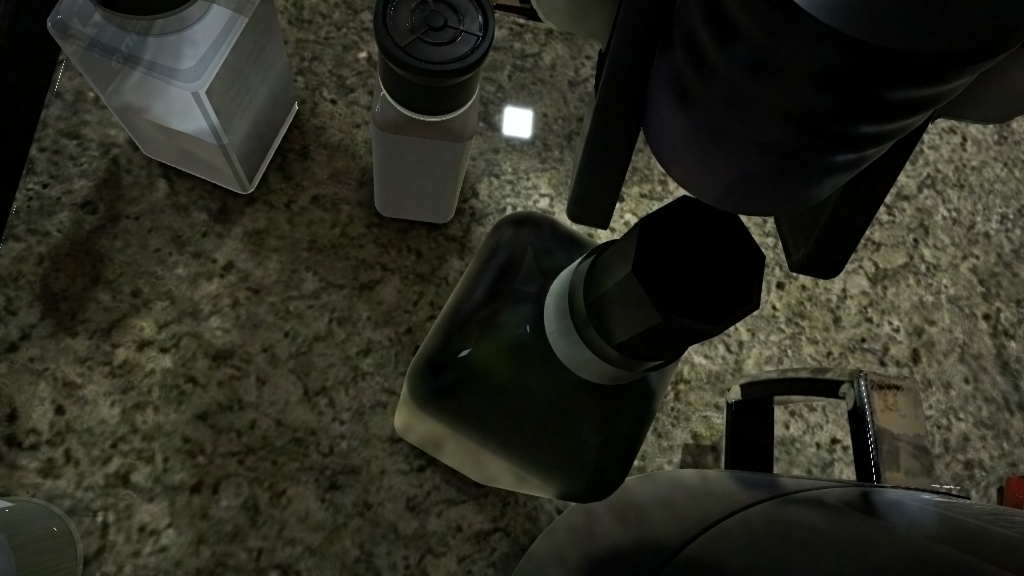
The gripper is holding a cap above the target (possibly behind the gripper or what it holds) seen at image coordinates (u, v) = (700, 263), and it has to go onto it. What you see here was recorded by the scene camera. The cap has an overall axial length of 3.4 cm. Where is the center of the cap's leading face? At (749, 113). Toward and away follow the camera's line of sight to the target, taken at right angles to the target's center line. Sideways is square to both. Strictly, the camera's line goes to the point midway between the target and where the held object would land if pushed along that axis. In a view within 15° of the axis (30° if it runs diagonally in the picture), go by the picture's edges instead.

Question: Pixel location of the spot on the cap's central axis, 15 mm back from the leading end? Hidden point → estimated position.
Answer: (799, 45)
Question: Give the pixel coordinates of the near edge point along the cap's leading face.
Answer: (668, 176)
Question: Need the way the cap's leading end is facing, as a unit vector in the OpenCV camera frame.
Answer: [-0.03, 0.27, 0.96]
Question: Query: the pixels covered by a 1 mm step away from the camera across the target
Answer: 5.0
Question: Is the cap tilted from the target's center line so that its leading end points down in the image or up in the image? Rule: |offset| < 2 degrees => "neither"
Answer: Down
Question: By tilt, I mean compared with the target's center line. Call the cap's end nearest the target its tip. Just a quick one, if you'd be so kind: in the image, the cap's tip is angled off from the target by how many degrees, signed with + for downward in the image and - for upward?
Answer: +5.9°
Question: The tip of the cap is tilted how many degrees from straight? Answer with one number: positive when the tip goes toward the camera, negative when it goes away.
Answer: -6.8°
